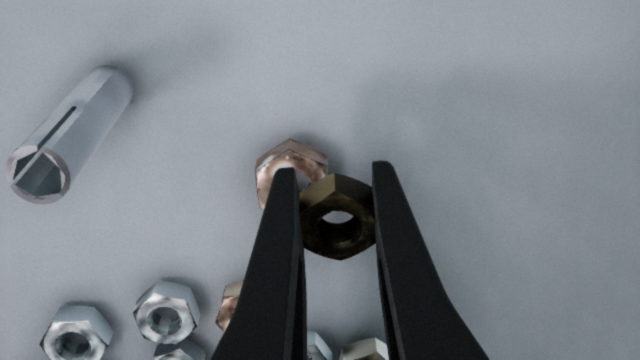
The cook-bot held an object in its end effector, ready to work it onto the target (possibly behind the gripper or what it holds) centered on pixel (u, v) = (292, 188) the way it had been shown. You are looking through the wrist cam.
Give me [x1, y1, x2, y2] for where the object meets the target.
[210, 10, 490, 290]
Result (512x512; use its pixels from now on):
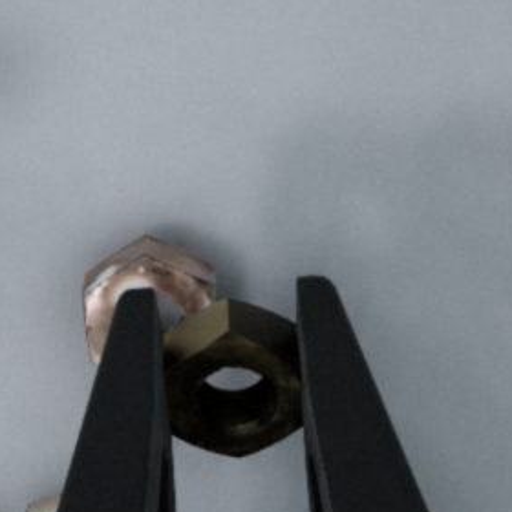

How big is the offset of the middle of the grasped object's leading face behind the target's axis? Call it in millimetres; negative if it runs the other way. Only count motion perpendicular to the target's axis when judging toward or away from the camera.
-4.7

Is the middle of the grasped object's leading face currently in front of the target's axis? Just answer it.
yes

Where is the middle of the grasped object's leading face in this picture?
(232, 358)

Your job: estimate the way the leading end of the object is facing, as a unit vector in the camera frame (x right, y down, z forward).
[-0.01, -0.58, 0.81]

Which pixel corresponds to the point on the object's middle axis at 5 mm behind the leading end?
(233, 387)

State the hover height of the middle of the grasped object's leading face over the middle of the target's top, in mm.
18.2 mm

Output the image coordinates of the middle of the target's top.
(151, 326)

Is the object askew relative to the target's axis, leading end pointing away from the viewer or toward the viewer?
toward

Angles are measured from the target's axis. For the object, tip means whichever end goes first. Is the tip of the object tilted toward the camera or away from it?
toward

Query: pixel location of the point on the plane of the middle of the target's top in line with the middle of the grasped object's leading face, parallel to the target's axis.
(228, 290)
